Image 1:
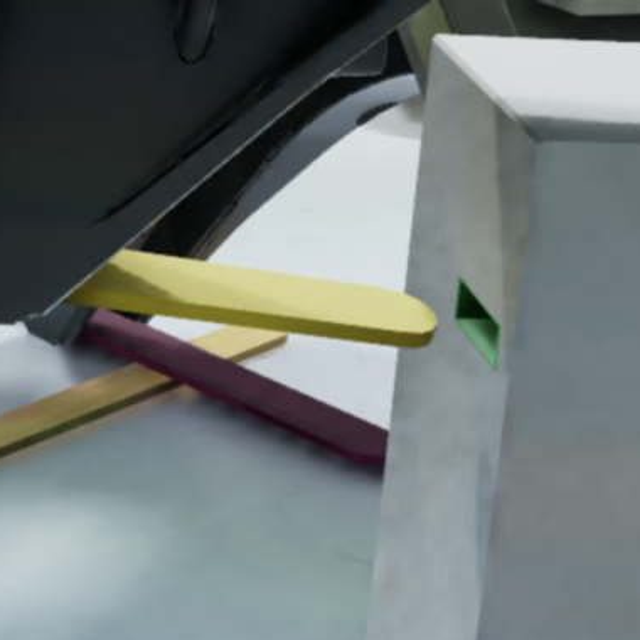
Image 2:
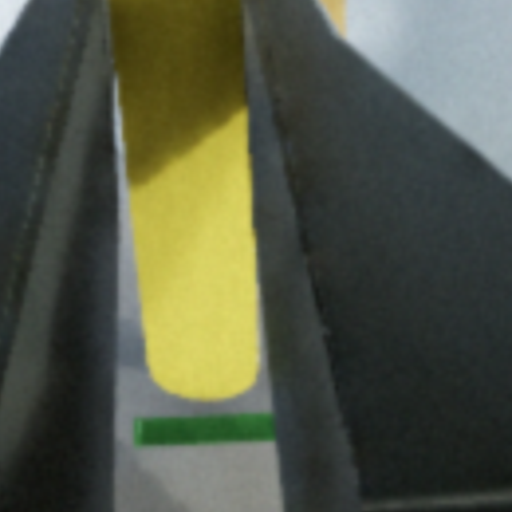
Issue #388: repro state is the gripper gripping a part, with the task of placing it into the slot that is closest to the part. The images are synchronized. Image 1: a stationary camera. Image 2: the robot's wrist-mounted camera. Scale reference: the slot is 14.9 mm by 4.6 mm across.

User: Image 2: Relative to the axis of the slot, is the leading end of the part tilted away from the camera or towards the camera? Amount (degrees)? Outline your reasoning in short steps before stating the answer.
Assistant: Leading end at (207, 394)
30 mm back along its center line: (191, 172)
If it were straight, that would be at (197, 149)
The difference has a component of 19.5 px towards the camera
At about 4.89 px/mm, that's 19.5 / 4.89 = 4.0 mm
Its rear end leans asin(4.0 / 30) = 8° that way, so its leading end points away from the camera
=> 8° away
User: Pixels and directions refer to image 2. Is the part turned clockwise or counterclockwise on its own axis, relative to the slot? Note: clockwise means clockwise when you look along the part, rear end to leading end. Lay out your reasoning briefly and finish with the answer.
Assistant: Across its leading end, its midline runs from (167, 394) to (247, 393)
Matched to the slot, that would run from (167, 396) to (247, 391)
So it's rolled about 4° clockwise
=> clockwise
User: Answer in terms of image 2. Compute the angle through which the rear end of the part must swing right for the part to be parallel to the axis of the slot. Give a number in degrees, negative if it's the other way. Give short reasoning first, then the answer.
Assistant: Leading end at (207, 394)
30 mm back along its center line: (191, 172)
If it were straight, that would be at (197, 149)
The difference has a component of 7.0 px left
At about 10.27 px/mm, that's 7.0 / 10.27 = 0.7 mm
Its rear end leans asin(0.7 / 30) = 1° that way, so its leading end points right
=> 1
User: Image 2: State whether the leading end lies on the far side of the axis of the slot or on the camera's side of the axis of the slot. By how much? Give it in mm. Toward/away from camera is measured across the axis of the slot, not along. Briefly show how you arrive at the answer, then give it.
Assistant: Image 2: leading end at (207, 394), slot at (208, 429)
Image 1: leading end at (433, 322), slot at (476, 322)
Let g be the gap along the axis, d the offset away from image 2's camera, and s the offset to the right in image 2
s ≈ 0.0 mm
In image 2 it looks 3.8 mm out along the axis: 0.79 g + 0.62 d = 3.8
In image 1 it looks 0.1 mm across the axis (down is positive): 0.94 d - 0.35 s = 0.1
Solving: g = 4.7 mm, d = 0.1 mm
=> 0.1 mm to the far side
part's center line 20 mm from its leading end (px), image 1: (253, 297)
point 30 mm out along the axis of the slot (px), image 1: (199, 318)
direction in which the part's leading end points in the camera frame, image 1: [0.93, 0.12, 0.34]
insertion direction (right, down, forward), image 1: [0.96, 0.01, 0.27]
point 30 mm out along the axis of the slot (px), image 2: (199, 193)
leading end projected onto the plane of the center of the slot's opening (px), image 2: (208, 429)
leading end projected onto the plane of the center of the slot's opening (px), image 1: (476, 323)
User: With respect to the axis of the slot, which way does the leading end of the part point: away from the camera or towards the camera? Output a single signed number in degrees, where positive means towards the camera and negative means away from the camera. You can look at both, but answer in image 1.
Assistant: -4
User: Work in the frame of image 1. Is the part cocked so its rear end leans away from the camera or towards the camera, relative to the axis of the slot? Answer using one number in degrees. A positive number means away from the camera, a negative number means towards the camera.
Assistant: -4
